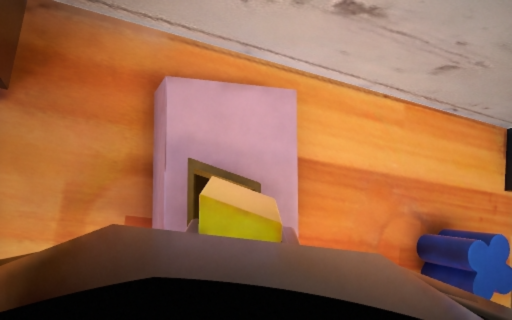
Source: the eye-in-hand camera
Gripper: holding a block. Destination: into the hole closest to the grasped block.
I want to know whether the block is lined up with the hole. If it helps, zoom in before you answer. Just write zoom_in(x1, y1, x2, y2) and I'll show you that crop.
zoom_in(150, 120, 350, 320)
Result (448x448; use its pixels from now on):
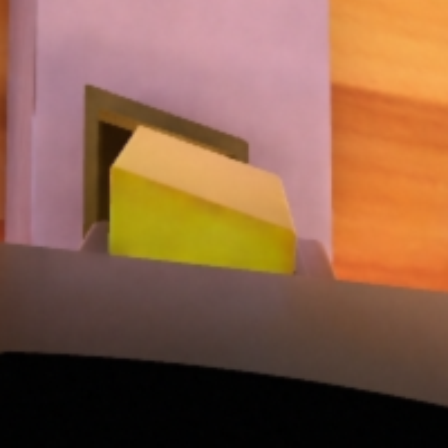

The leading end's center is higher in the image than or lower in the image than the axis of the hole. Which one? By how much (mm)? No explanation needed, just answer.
2 mm lower

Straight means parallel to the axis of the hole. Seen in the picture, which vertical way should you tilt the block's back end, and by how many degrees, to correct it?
Up, 16°

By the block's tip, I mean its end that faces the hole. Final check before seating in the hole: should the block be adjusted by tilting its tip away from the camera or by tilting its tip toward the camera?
It should be adjusted by tilting its tip 19° toward the camera.

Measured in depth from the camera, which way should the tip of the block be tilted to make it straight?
Toward the camera

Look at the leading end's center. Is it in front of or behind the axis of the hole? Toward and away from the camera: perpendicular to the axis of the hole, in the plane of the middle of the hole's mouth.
Behind

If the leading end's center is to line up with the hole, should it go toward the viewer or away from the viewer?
Toward

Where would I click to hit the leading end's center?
[206, 250]

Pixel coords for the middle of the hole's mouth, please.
[169, 232]

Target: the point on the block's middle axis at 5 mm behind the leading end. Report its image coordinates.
[206, 258]

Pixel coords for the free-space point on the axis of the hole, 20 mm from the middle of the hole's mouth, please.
[204, 240]

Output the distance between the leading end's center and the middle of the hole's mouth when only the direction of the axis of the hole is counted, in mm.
11

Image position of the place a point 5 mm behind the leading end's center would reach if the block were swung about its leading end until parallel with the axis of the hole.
[216, 252]

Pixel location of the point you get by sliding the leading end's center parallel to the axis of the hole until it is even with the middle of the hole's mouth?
[186, 245]
